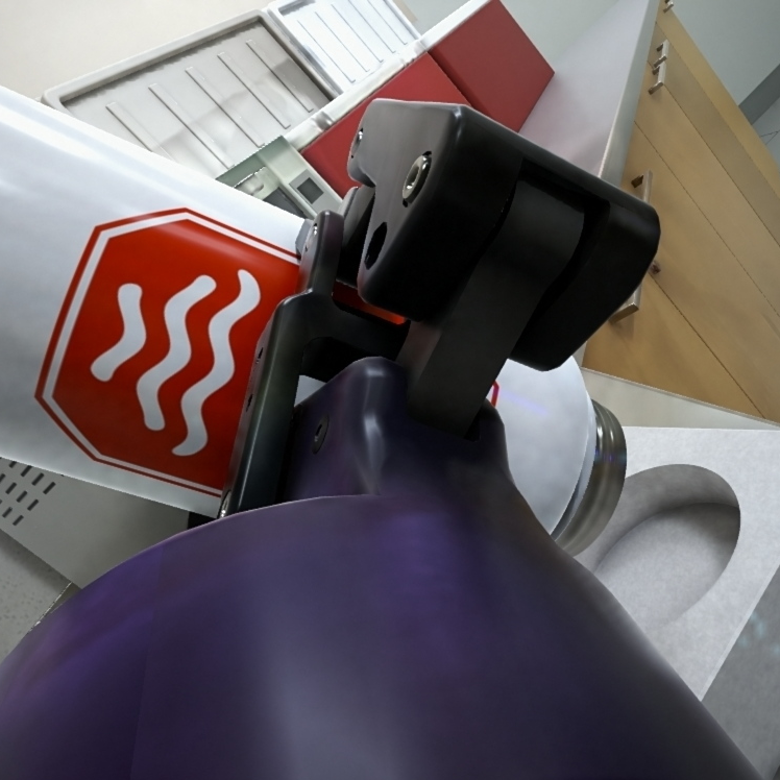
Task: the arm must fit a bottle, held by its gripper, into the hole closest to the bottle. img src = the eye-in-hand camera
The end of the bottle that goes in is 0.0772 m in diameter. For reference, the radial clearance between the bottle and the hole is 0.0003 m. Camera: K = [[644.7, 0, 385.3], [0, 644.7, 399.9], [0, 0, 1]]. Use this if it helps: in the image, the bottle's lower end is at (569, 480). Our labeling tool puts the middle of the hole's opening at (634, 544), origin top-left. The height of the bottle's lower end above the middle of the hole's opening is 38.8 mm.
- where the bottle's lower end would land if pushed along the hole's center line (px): (634, 549)
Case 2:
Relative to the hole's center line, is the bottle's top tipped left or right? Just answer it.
left
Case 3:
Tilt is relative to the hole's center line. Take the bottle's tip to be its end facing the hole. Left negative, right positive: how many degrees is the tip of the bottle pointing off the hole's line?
23°
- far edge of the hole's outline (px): (592, 500)
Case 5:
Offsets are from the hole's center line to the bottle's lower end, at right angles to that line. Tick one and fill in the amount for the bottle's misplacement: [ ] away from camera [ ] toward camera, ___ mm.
Toward camera, 1.9 mm
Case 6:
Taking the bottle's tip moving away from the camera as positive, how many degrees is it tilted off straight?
6°
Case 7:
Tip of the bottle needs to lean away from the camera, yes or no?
No
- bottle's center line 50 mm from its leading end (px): (444, 435)
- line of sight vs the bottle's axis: 56°
